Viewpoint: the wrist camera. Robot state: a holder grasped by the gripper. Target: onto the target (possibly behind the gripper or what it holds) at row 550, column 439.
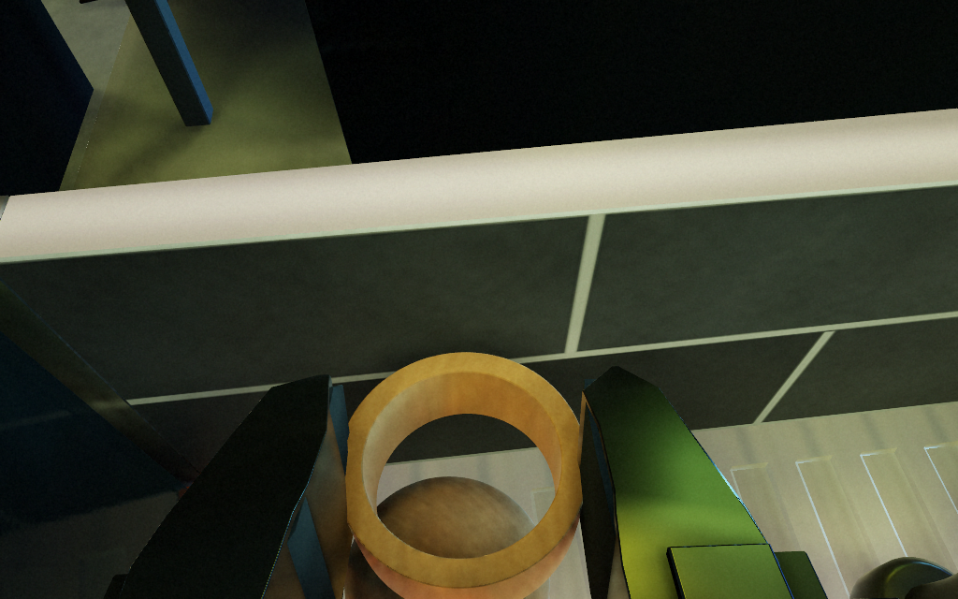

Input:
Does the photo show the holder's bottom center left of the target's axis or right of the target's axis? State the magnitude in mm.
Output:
6.3 mm right
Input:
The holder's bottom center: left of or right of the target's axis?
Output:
right
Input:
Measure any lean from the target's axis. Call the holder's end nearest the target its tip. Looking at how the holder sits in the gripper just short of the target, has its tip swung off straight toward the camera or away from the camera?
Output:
Its tip has swung 4° toward the camera.
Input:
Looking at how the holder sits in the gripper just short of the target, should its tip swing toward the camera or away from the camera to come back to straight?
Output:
Its tip should swing 4° away from the camera.
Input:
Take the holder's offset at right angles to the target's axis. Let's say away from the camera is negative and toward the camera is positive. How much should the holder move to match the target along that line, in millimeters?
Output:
+6.9 mm
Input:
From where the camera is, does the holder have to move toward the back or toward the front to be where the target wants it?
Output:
front
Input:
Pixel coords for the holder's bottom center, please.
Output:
(465, 493)
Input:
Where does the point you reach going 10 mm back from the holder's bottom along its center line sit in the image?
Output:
(463, 470)
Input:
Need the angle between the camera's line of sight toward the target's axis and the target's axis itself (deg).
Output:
14
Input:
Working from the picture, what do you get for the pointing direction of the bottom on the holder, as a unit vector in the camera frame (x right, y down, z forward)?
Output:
[0.02, 0.62, 0.78]
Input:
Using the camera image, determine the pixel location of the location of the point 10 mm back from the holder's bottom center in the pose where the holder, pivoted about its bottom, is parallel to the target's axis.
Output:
(463, 473)
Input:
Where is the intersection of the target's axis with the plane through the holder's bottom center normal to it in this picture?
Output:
(436, 538)
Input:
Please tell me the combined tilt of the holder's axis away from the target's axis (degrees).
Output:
4
